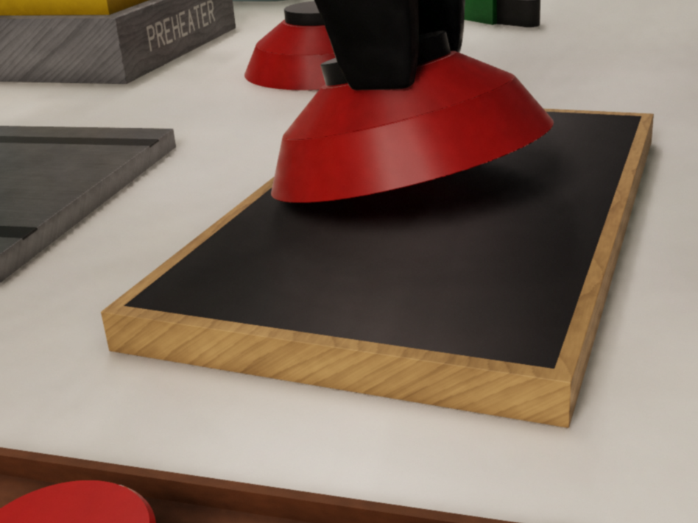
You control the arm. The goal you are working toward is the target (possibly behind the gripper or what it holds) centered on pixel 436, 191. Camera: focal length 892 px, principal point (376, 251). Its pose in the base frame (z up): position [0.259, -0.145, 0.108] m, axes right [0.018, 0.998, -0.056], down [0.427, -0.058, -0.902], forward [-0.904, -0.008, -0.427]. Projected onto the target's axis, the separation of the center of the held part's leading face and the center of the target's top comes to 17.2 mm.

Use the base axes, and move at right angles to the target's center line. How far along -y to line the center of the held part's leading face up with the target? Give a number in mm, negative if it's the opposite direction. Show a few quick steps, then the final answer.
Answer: Move right ≈ 9.2 mm, along [0.05, 1.00, 0.00]
Move to the far side ≈ 6.2 mm, along [-1.00, 0.05, 0.00]
y: 9.2 × 1.0 + 6.2 × 0.05 = 9.5 mm
Final answer: -9.5
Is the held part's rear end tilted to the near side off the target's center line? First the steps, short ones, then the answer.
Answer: If it were straight, the held part would be seen about 71° from end-on
It's seen about 80° from end-on
Its rear end leans 80 - 71 = 9° to the far side, so its lower end points to the near side
Final answer: No
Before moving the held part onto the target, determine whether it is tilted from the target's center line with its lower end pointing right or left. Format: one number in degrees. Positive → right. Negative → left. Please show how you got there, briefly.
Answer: Lower end at (410, 155)
20 mm back along its center line: (396, 102)
If it were straight, that would be at (407, 102)
The difference has a component of 11.4 px left
At about 2.78 px/mm, that's 11.4 / 2.78 = 4.1 mm
Its rear end leans asin(4.1 / 20) = 12° that way, so its lower end points right
Final answer: 12
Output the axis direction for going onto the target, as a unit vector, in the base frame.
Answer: [0.00, 0.00, -1.00]
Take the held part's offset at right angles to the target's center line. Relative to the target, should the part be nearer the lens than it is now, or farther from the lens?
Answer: Farther
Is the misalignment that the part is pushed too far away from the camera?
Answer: No
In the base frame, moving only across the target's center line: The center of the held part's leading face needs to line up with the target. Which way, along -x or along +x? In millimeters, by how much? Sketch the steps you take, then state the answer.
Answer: Move right ≈ 9.2 mm, along [0.05, 1.00, 0.00]
Move to the far side ≈ 6.2 mm, along [-1.00, 0.05, 0.00]
x: 9.2 × 0.05 + 6.2 × -1.0 = -5.7 mm
Final answer: 5.7 mm -x
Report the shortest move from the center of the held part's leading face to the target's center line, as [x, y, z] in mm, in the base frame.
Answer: [-5.7, 9.6, 0.0]
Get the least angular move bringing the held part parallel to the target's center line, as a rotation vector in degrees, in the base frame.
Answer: [-11, 9, 0]
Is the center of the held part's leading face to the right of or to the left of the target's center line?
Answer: Left
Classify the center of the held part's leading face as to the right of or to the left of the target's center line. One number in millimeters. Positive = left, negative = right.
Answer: 9.2
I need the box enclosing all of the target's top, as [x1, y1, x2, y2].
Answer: [97, 99, 654, 383]
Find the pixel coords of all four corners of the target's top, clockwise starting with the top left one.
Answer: (97, 312), (371, 99), (654, 113), (572, 383)
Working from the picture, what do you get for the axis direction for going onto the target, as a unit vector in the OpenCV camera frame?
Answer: [0.06, 0.90, 0.43]
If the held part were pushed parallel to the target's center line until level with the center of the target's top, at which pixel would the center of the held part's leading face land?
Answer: (411, 198)
